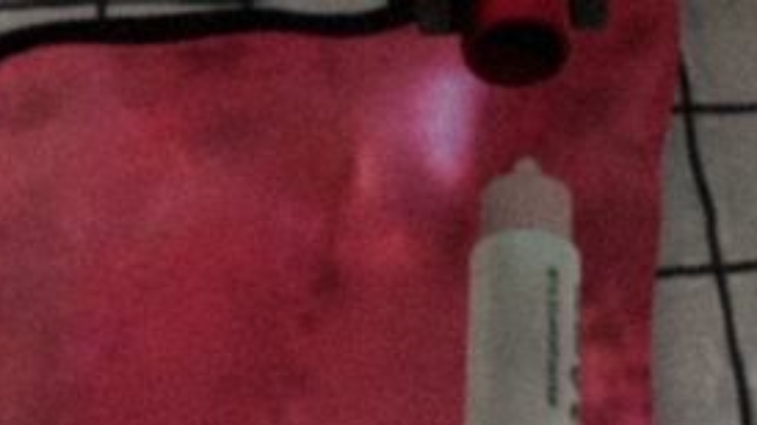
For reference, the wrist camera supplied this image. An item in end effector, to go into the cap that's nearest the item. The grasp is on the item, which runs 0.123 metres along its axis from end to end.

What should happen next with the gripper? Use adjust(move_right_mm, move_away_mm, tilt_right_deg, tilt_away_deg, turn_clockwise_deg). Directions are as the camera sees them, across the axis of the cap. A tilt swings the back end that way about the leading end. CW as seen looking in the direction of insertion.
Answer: adjust(-0.2, 0.6, 5, -1, 0)
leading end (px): [527, 160]
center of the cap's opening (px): [517, 54]
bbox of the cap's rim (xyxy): [471, 22, 564, 85]
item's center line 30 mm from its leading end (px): [523, 352]
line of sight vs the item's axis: 56°
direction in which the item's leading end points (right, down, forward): [0.01, -0.95, 0.32]
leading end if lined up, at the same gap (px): [526, 163]
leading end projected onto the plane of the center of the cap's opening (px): [518, 51]
